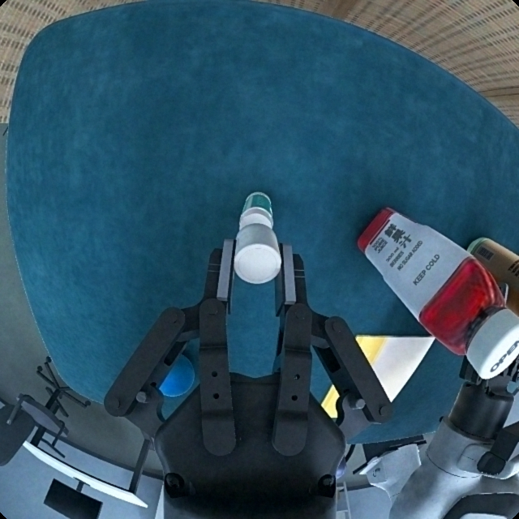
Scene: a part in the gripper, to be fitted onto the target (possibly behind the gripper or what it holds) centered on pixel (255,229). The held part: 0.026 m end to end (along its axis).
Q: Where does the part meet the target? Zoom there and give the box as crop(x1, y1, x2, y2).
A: crop(210, 190, 310, 290)
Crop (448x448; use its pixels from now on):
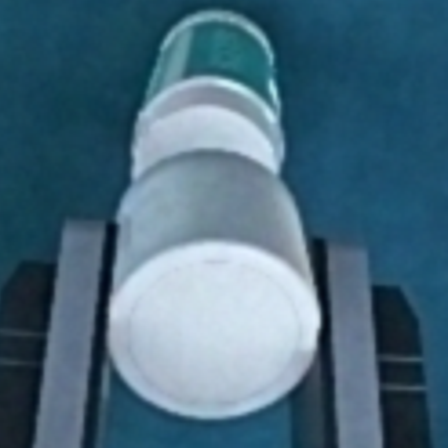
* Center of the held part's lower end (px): (207, 231)
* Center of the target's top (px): (205, 176)
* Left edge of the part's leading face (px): (114, 225)
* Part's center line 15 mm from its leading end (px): (210, 288)
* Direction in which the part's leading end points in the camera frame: [-0.04, -0.53, 0.84]
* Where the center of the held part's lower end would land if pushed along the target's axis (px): (211, 191)

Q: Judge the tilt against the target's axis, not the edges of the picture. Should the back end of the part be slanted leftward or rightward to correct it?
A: It should be slanted leftward.

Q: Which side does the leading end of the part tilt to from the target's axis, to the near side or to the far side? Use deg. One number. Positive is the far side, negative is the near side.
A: -8

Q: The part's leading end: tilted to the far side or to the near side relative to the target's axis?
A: Near side

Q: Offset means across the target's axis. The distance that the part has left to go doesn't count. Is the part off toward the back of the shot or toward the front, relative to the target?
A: Toward the back
